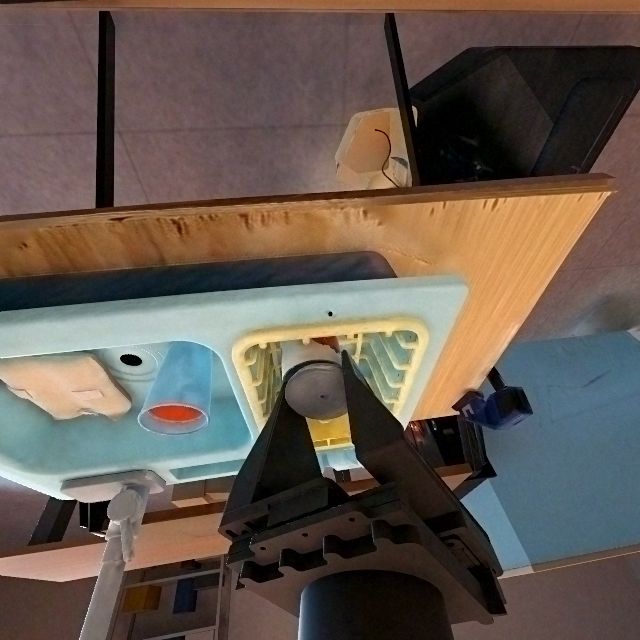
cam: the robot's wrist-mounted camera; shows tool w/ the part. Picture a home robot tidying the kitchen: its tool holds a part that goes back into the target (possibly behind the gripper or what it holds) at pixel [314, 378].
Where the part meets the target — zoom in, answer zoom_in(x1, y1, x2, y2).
zoom_in(250, 300, 380, 430)
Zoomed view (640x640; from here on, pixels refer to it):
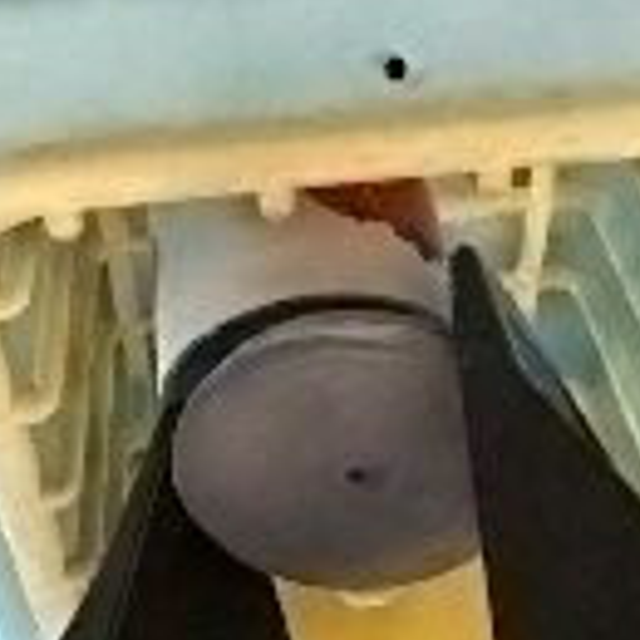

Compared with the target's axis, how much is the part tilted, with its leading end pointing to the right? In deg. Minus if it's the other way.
7

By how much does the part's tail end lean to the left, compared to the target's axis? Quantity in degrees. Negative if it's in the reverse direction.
7
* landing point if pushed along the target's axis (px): x=340, y=338
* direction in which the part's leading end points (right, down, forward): [0.00, -0.53, 0.85]
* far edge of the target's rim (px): x=329, y=463

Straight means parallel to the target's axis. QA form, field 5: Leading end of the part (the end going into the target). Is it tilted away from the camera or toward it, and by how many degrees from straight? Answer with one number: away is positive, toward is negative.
13°

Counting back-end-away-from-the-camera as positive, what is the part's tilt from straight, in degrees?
-13 degrees
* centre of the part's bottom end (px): x=355, y=429
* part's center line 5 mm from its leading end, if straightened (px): x=361, y=463
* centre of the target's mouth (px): x=316, y=386

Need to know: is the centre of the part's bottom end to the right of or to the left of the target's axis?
right

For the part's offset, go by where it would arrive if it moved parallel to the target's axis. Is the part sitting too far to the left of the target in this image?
No
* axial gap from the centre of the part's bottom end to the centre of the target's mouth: 14.5 mm

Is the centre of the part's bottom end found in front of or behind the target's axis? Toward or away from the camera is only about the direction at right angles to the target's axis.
in front

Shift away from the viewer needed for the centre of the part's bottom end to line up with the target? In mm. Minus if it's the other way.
10.6
